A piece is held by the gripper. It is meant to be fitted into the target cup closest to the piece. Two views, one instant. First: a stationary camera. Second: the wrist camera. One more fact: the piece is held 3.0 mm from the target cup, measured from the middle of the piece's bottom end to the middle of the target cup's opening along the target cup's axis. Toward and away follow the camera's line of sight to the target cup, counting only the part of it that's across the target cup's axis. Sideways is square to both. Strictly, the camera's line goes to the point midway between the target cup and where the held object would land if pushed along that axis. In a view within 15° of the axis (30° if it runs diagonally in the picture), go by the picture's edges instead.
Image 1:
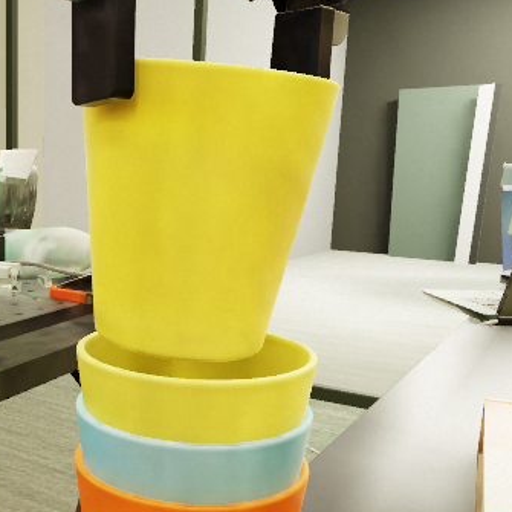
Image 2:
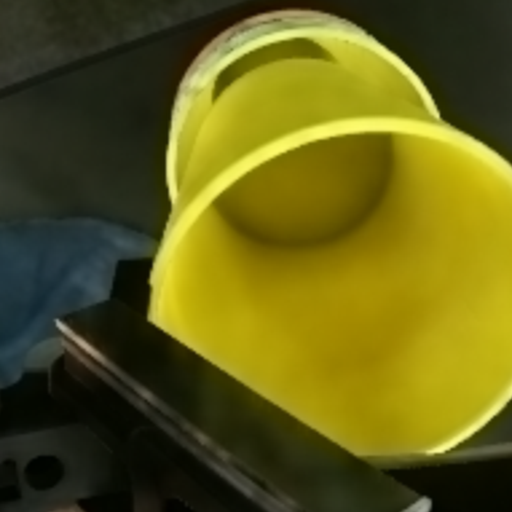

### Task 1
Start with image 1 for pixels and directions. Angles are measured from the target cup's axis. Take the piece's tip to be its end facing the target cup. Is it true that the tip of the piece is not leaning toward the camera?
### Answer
Yes
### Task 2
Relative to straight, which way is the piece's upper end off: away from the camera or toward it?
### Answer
Its upper end is off toward the camera.
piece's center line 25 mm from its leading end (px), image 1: [186, 263]
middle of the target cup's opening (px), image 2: [309, 169]
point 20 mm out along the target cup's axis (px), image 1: [198, 288]
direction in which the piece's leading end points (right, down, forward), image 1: [-0.10, 0.97, 0.23]
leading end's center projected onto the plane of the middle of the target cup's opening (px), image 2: [296, 153]
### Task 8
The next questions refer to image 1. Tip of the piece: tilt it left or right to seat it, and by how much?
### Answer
Right by 4°
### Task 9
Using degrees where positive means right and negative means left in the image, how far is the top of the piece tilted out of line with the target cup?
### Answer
4°
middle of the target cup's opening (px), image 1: [195, 347]
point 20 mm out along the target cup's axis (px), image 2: [319, 193]
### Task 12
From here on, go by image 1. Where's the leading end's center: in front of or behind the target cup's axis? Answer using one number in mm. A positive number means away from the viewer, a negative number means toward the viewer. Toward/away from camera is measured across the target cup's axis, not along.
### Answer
0.9
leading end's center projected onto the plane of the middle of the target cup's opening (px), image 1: [177, 346]
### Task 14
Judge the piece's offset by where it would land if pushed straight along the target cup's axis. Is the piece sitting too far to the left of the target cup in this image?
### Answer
Yes
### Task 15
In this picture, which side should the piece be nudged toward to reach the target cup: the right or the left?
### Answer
It should be nudged toward the right.
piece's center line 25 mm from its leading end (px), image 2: [311, 193]
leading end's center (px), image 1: [177, 337]
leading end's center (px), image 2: [297, 156]
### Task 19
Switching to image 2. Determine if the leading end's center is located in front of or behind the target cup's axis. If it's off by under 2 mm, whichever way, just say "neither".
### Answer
in front
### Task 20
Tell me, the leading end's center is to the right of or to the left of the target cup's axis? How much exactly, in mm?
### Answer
1.8 mm left
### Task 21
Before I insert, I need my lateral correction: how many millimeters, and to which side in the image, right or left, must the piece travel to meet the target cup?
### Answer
1.8 mm, right
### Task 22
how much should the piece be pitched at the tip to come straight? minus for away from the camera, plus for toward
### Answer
-5°
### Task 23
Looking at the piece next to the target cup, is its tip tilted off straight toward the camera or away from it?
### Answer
Its tip is tilted off toward the camera.
